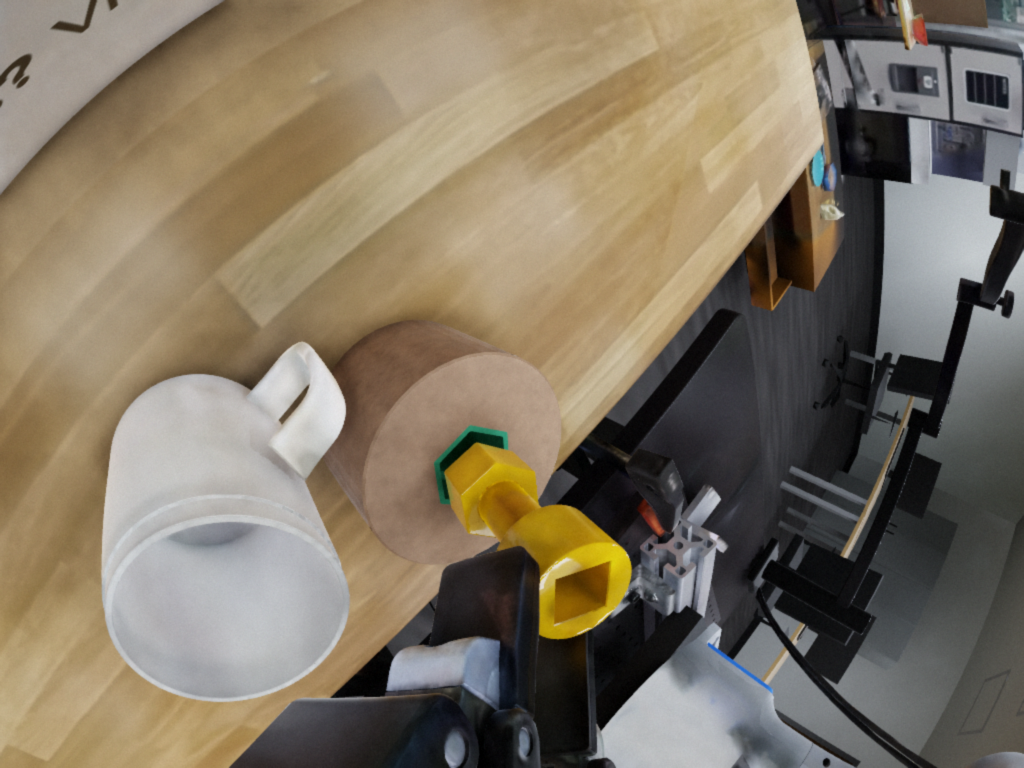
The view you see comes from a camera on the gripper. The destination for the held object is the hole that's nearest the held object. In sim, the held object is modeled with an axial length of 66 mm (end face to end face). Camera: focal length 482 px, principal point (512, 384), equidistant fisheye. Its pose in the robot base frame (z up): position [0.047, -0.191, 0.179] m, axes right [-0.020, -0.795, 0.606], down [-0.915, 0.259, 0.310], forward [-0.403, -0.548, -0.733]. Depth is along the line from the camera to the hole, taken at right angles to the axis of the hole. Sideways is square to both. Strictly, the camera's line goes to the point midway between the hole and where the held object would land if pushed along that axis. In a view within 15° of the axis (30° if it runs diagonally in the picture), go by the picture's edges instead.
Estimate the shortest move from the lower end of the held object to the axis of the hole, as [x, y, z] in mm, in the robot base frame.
[0.7, -1.4, 0.0]

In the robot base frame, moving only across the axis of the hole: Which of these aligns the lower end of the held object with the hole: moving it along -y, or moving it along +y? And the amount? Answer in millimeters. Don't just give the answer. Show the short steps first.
Move toward the bottom of the picture ≈ -1.5 mm, along [-0.61, 0.79, 0.00]
Move to the far side ≈ 0.3 mm, along [-0.79, -0.61, 0.00]
y: -1.5 × 0.79 + 0.3 × -0.61 = -1.4 mm
Answer: 1.4 mm -y

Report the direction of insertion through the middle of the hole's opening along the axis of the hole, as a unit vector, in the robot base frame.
[0.00, 0.00, -1.00]

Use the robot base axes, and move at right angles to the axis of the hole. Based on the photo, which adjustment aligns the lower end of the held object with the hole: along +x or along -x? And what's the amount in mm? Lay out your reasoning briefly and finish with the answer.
Move toward the bottom of the picture ≈ -1.5 mm, along [-0.61, 0.79, 0.00]
Move to the far side ≈ 0.3 mm, along [-0.79, -0.61, 0.00]
x: -1.5 × -0.61 + 0.3 × -0.79 = 0.7 mm
Answer: 0.7 mm +x

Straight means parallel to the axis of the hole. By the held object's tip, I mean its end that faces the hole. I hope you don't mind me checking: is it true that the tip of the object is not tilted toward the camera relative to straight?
Yes

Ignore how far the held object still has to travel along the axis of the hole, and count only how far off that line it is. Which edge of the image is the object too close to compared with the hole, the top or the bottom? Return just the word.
bottom
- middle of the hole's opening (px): (474, 467)
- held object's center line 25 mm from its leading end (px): (510, 514)
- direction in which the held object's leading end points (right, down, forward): [-0.40, -0.25, 0.88]
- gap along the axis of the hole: 6.7 mm
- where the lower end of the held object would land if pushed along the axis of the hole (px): (471, 470)
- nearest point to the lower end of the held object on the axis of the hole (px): (484, 476)
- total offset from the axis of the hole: 1.6 mm
